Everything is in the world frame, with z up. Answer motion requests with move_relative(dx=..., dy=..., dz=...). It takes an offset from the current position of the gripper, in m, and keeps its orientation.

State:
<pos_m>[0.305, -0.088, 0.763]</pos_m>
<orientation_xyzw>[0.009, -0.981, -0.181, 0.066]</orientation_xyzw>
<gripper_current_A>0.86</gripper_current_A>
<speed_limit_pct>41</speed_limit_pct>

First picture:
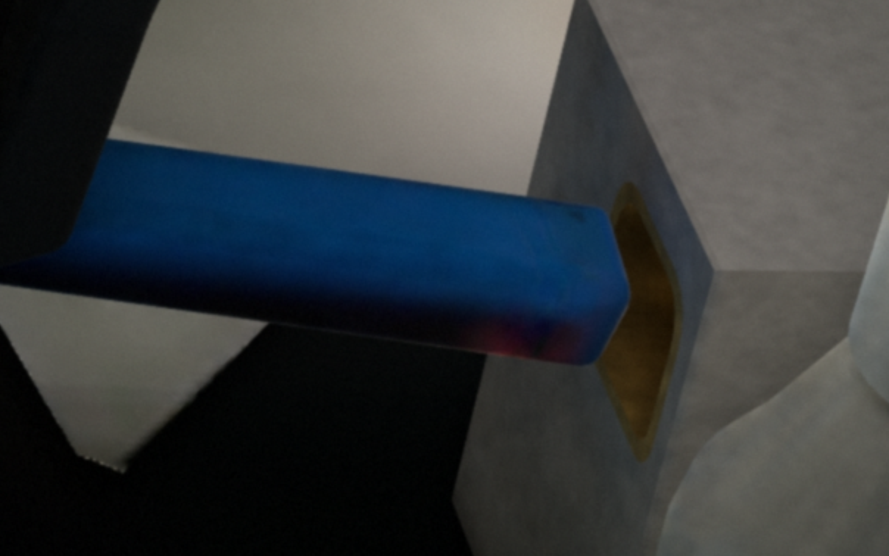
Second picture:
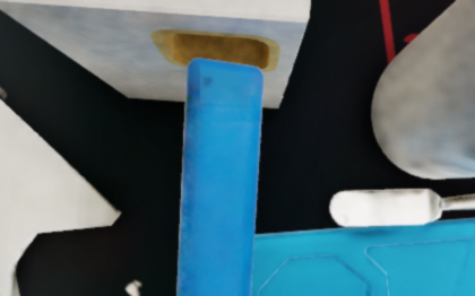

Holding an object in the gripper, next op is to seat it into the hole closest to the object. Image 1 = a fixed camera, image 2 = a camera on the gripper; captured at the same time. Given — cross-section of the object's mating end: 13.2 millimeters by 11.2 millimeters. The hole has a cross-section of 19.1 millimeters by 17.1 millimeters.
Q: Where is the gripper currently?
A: [0.305, -0.088, 0.763]
